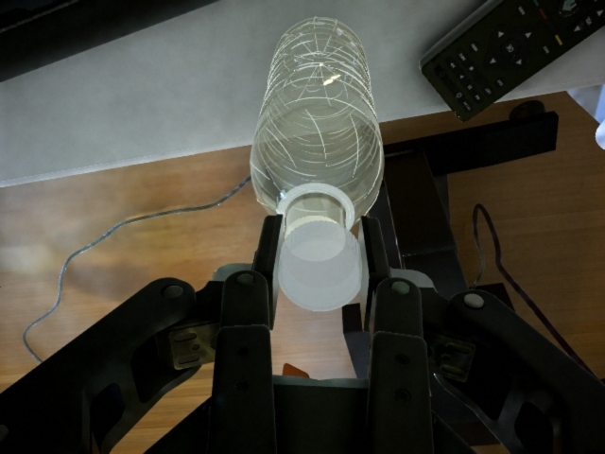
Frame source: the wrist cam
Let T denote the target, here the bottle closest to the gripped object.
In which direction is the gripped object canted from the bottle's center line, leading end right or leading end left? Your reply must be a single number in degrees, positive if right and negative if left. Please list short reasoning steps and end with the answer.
Leading end at (320, 257)
10 mm back along its center line: (320, 271)
If it were straight, that would be at (320, 277)
The difference has a component of 0.1 px right
At about 2.96 px/mm, that's 0.1 / 2.96 = 0.0 mm
Its back end leans asin(0.0 / 10) = 0° that way
=> 0
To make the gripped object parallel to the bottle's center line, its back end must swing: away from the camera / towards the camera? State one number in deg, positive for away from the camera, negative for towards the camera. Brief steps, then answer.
If it were straight, the gripped object would be seen about 44° from end-on
It's seen about 28° from end-on
Its back end leans 44 - 28 = 16° towards the camera, so its leading end points away from the camera
=> 16
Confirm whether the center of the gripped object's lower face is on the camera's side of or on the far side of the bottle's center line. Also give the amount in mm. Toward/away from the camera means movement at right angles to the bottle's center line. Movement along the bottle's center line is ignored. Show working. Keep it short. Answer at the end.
Leading end at (320, 257), bottle at (315, 239)
Gap along the axis ≈ 14.4 mm
Pushed straight on, it lands at (320, 231)
Its miss has a component of 8.5 px towards the camera
Scale that way ≈ 1.97 px/mm
Offset = 8.5 / 1.97 = 4.3 mm
=> camera's side, 4.3 mm
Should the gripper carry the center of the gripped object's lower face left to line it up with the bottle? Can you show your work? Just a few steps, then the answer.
Leading end at (320, 257), bottle at (315, 239)
Gap along the axis ≈ 14.4 mm
Pushed straight on, it lands at (320, 231)
Its miss has a component of 5.7 px right
Scale that way ≈ 2.61 px/mm
Offset = 5.7 / 2.61 = 2.2 mm
=> yes
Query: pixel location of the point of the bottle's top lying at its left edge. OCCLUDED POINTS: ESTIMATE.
(283, 238)
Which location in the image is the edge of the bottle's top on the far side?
(314, 261)
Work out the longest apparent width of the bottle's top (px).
62 px
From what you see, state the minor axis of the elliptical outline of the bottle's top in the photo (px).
46 px
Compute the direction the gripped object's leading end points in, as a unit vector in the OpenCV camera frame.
[0.04, -0.42, 0.91]
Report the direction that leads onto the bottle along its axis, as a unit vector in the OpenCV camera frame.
[0.04, -0.64, 0.76]
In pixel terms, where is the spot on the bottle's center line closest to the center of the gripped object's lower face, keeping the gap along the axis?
(314, 265)
